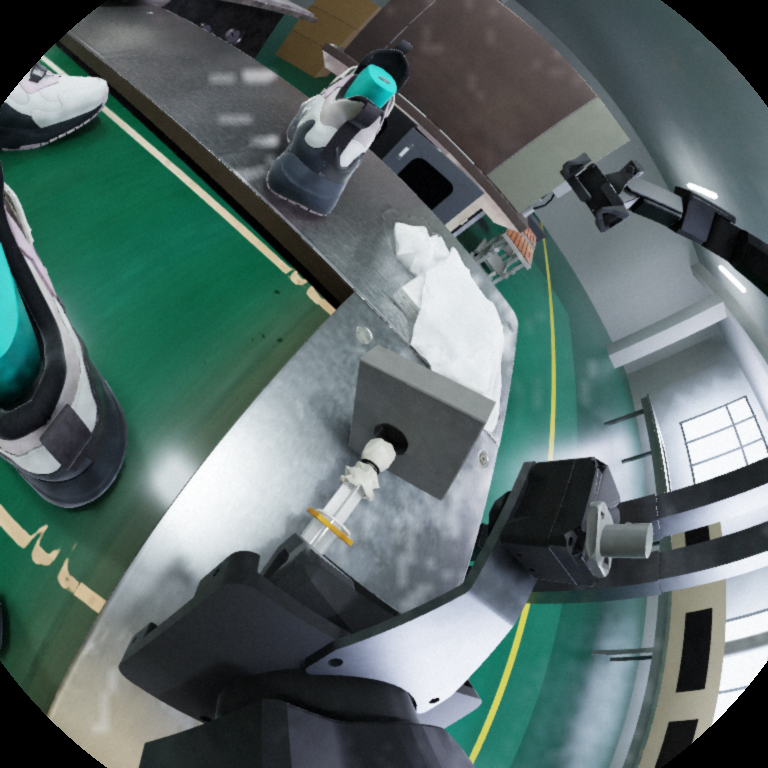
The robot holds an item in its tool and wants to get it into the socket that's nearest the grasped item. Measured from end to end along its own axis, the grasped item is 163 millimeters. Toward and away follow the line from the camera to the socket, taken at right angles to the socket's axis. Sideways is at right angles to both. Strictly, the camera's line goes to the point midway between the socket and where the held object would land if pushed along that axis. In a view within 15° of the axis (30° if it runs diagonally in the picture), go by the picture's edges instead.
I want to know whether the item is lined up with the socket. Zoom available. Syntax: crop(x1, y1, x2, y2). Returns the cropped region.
crop(320, 380, 470, 530)
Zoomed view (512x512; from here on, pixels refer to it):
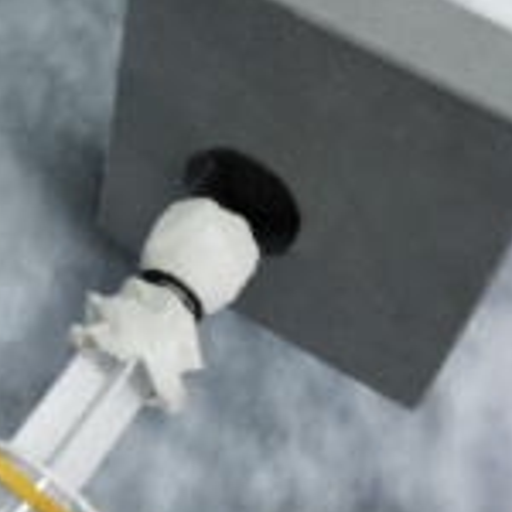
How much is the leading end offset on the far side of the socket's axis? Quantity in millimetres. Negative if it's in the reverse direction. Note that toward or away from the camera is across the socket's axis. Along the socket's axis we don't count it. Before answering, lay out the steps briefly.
Leading end at (227, 220), socket at (241, 203)
Gap along the axis ≈ 3.0 mm
Pushed straight in, it lands at (235, 210)
Its miss has a component of 9.2 px to the far side
Scale that way ≈ 3.33 px/mm
Offset = 9.2 / 3.33 = 2.8 mm
=> 2.8
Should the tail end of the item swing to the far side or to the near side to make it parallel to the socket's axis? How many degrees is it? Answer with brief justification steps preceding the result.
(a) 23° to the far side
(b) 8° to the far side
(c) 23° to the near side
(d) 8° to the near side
Leading end at (227, 220)
50 mm back along its center line: (70, 435)
If it were straight, that would be at (66, 413)
The difference has a component of 17.2 px to the far side
At about 2.45 px/mm, that's 17.2 / 2.45 = 7.0 mm
Its tail end leans asin(7.0 / 50) = 8° that way, so its leading end points to the near side
=> d
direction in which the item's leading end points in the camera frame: [0.51, -0.61, 0.60]
